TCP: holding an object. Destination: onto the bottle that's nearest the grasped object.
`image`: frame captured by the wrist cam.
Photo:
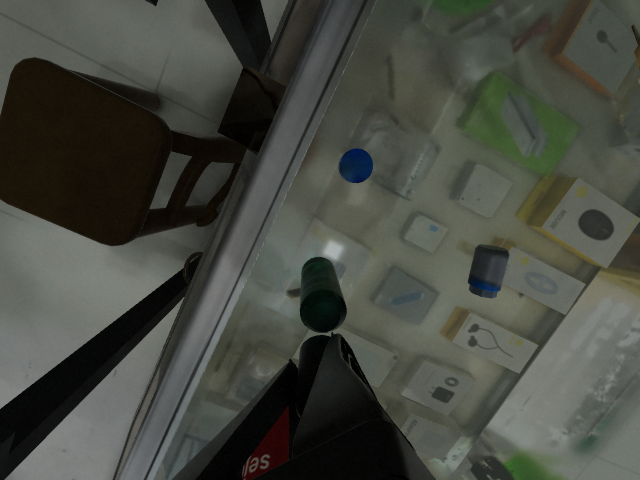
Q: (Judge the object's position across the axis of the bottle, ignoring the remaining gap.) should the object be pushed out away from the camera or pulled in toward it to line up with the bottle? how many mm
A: pulled in toward the camera, 3.7 mm
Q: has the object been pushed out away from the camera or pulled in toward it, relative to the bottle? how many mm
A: pushed out away from the camera, 3.7 mm
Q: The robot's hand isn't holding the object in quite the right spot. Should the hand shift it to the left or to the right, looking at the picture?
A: It should shift it to the right.
